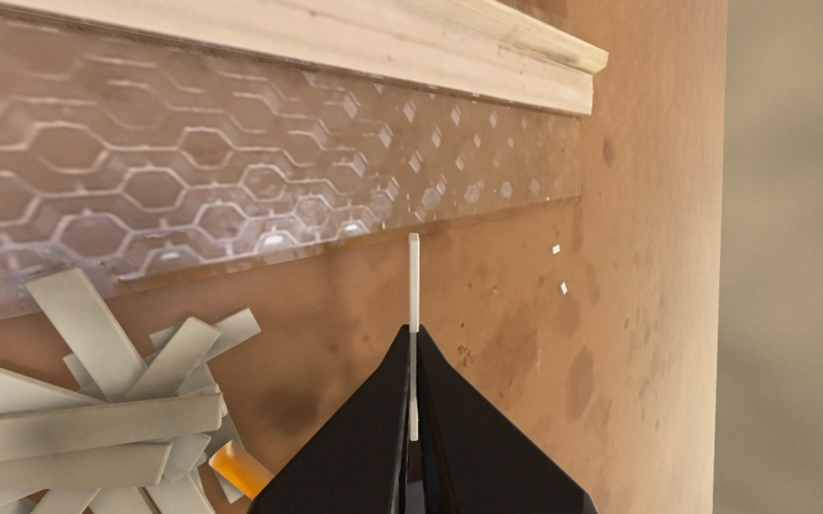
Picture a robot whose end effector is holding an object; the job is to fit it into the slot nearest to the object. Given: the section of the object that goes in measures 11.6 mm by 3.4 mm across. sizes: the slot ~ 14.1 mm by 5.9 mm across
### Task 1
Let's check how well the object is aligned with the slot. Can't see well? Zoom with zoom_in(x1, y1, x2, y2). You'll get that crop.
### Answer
zoom_in(320, 330, 490, 500)
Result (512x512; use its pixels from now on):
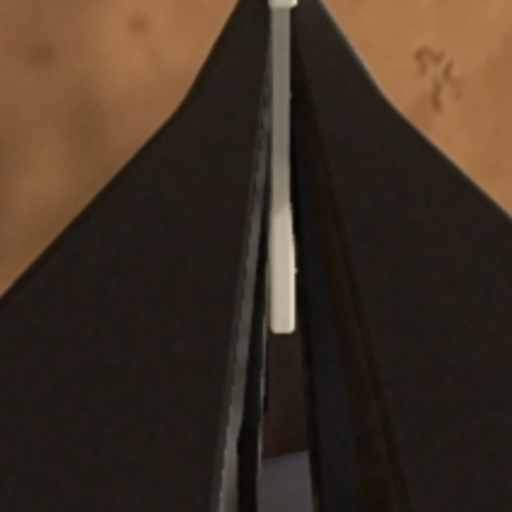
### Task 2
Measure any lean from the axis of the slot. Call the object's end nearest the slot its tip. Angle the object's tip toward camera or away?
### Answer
toward
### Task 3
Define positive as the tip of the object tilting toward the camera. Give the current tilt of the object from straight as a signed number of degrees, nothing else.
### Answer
-9
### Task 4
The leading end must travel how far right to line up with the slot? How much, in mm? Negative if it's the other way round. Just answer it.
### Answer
-7.6
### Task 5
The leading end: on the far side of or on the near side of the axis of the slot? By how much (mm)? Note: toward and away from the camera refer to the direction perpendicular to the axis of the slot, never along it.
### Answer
7.2 mm to the far side
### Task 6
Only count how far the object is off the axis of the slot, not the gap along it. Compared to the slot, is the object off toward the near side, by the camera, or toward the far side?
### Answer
Toward the far side, 7.2 mm.
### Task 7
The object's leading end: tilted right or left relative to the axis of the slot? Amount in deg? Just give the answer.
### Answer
13 deg left
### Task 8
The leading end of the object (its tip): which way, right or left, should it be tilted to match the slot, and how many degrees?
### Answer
Right, 13°
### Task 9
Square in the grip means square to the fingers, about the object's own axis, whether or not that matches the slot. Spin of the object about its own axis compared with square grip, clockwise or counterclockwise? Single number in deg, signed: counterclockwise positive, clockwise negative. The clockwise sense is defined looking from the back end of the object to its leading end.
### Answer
0
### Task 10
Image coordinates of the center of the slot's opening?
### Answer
(246, 370)
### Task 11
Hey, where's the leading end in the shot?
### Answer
(281, 297)
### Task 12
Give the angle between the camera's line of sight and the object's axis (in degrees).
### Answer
40
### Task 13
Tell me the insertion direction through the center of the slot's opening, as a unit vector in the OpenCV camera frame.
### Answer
[0.25, 0.94, 0.22]
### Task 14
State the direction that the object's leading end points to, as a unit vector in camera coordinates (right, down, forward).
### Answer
[0.00, 0.95, 0.31]
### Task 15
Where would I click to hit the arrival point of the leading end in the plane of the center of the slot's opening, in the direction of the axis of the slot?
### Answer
(284, 306)
